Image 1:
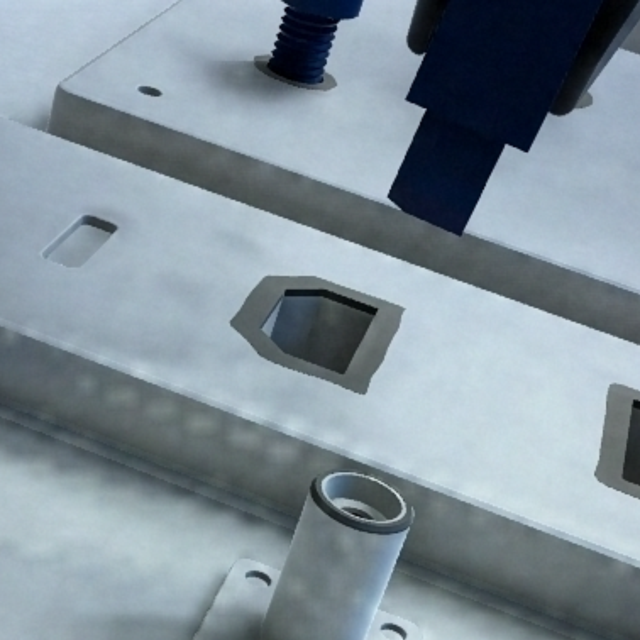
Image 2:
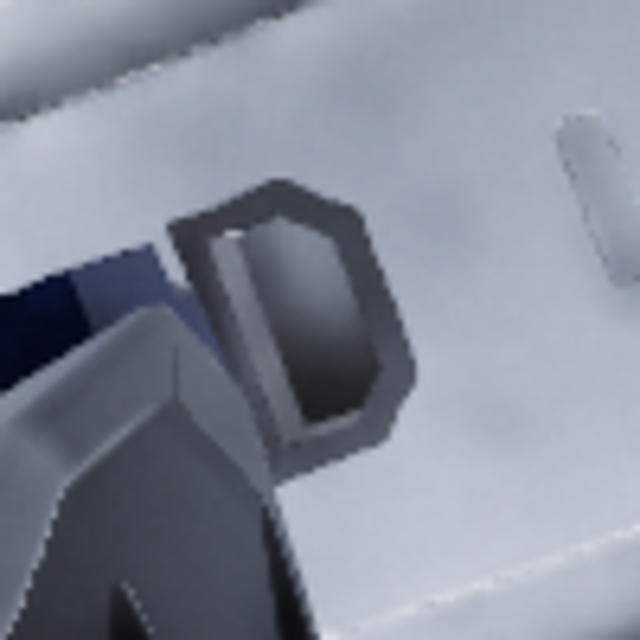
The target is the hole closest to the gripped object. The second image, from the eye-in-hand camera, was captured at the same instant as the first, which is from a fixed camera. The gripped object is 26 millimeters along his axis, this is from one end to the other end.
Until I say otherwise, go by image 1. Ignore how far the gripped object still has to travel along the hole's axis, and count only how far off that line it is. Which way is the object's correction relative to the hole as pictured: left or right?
Left
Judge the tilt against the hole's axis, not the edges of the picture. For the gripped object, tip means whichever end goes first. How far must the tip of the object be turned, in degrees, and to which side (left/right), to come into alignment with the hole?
5 degrees, right
